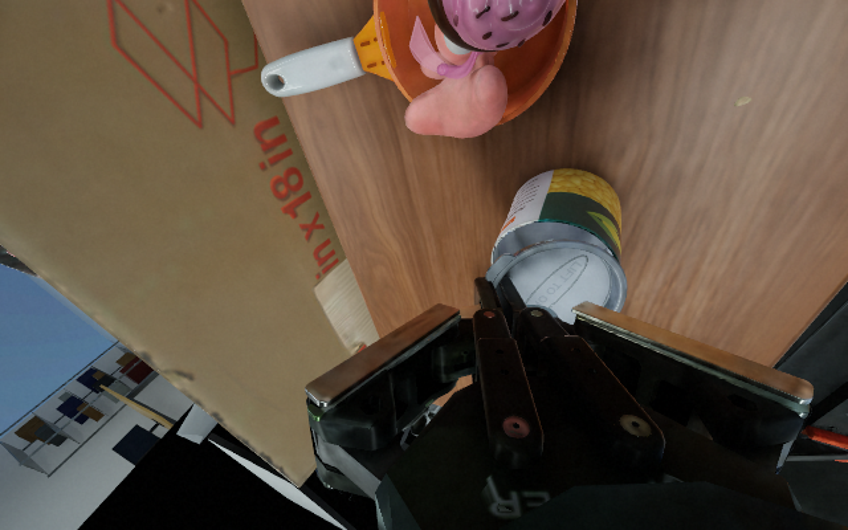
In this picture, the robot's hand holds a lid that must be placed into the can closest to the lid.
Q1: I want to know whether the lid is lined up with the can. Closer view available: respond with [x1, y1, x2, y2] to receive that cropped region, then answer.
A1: [480, 190, 740, 450]
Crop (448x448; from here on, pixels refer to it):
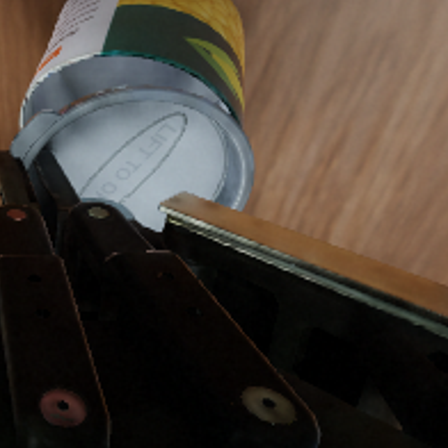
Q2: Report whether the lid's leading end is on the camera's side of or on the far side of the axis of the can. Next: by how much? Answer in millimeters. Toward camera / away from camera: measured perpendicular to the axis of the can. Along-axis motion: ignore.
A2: Far side, 2.9 mm
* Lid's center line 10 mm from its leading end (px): [129, 193]
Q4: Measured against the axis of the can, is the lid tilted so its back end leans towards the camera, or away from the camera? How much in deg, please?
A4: Towards, 13°
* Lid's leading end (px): [121, 173]
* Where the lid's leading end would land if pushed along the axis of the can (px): [127, 147]
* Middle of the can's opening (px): [123, 139]
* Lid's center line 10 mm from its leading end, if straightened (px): [116, 197]
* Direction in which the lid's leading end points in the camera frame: [0.08, -0.50, 0.86]
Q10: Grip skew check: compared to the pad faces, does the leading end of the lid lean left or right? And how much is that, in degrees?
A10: Right, 4°
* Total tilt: 23°
